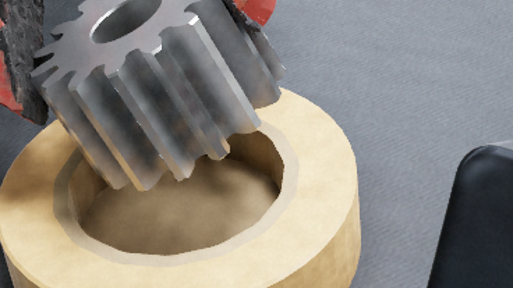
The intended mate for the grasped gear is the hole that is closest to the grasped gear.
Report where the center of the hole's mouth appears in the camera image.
(175, 179)

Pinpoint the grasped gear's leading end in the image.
(190, 118)

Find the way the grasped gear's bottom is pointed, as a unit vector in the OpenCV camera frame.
[0.45, 0.76, 0.47]

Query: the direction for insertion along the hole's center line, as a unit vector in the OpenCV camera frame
[0.08, 0.80, 0.60]

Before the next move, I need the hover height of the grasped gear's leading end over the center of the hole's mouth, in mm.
12

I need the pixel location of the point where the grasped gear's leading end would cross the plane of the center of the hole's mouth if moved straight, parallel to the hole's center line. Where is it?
(197, 164)

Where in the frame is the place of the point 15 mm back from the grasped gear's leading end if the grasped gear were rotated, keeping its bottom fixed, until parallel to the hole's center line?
(180, 56)

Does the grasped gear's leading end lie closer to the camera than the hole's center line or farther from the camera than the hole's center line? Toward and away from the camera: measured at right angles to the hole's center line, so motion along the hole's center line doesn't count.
Farther

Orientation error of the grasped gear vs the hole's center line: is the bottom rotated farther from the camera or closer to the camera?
Closer

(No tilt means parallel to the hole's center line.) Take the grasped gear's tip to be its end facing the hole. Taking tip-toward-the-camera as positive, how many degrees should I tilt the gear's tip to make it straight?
-9 degrees

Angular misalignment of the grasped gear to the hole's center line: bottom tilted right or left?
Right

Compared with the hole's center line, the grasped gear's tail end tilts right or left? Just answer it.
Left

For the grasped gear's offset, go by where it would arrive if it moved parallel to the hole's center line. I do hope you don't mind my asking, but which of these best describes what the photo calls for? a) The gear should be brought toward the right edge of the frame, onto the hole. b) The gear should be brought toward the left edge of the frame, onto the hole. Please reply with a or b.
b

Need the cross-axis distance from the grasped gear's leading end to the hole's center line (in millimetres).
6
